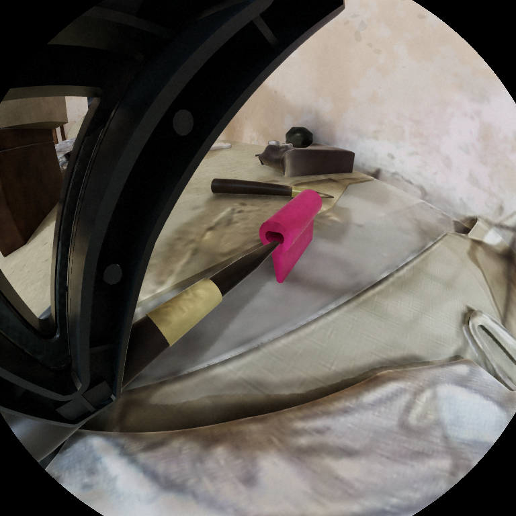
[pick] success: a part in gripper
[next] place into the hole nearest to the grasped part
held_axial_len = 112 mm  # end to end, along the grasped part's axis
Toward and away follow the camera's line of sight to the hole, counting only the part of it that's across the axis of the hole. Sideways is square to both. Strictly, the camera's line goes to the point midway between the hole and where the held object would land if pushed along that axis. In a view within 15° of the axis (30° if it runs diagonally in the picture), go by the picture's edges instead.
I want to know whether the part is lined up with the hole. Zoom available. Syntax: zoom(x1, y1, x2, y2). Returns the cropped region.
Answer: zoom(210, 180, 330, 300)
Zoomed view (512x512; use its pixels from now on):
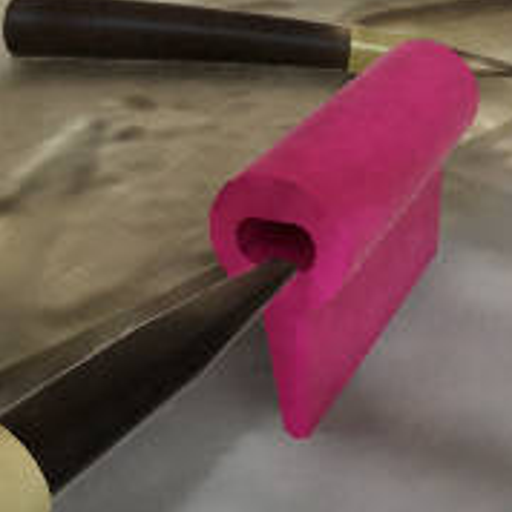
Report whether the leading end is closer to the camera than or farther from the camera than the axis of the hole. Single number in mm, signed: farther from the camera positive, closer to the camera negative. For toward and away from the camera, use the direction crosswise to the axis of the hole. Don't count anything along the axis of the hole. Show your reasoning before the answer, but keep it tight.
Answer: Leading end at x=283, y=265, hole at x=275, y=244
Gap along the axis ≈ 6.3 mm
Pushed straight in, it lands at x=314, y=232
Its miss has a component of 36.6 px closer to the camera
Scale that way ≈ 8.27 px/mm
Offset = 36.6 / 8.27 = 4.4 mm
Final answer: -4.4
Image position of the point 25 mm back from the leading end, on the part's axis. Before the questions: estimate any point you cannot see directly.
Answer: x=82, y=414
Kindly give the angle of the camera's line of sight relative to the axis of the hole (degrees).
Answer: 41°
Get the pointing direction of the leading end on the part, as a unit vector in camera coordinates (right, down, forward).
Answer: [0.60, -0.45, 0.66]
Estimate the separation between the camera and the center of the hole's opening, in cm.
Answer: 8.4 cm
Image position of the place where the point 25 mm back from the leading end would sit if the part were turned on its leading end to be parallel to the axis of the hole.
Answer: x=113, y=446
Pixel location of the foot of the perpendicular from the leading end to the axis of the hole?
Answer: x=243, y=277
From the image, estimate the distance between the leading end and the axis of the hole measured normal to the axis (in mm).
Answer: 4.8 mm
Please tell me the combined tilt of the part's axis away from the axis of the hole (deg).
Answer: 7°
